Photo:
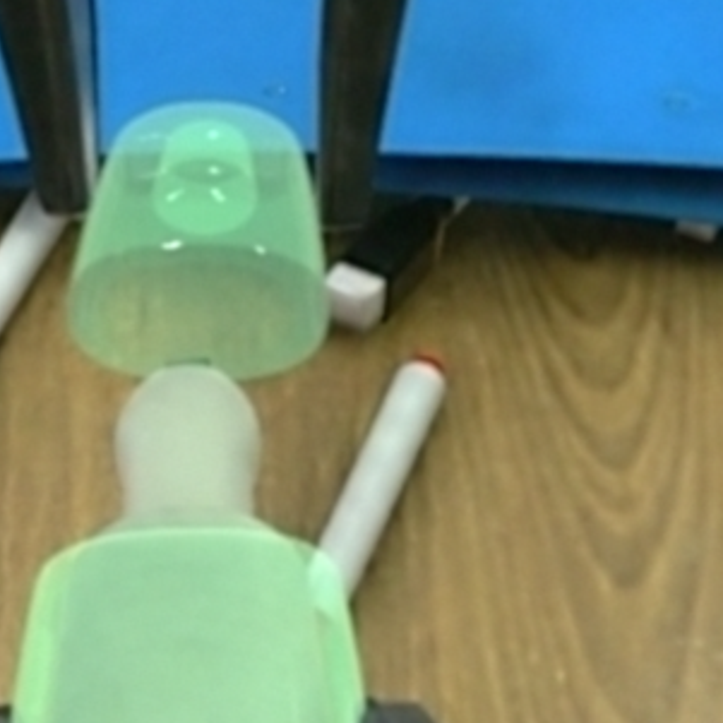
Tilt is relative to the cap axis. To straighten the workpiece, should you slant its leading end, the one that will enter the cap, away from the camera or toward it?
away

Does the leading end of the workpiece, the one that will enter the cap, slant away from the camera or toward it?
toward

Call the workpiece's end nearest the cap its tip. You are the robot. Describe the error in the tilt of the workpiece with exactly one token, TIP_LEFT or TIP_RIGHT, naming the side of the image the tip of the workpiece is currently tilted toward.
TIP_LEFT

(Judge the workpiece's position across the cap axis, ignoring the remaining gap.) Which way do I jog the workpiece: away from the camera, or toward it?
toward
